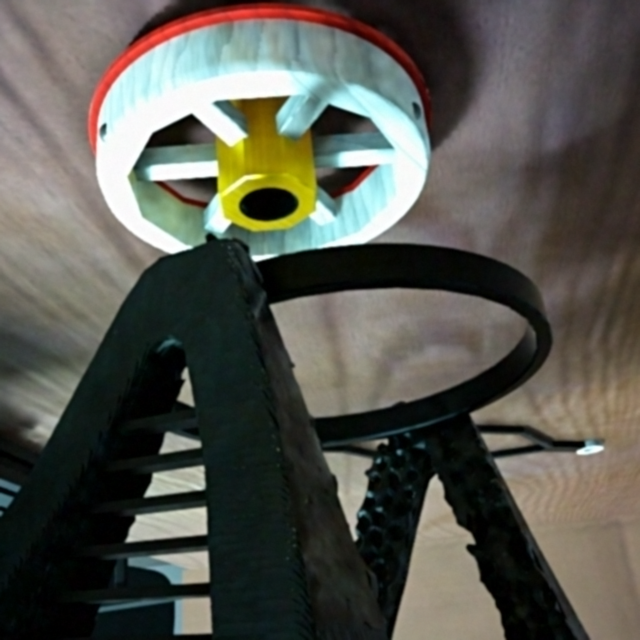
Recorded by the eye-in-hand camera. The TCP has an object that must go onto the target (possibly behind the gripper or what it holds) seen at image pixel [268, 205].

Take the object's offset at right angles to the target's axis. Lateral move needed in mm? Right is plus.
-10.2 mm
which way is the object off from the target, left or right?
right
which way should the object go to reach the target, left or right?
left
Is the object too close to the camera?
Yes.
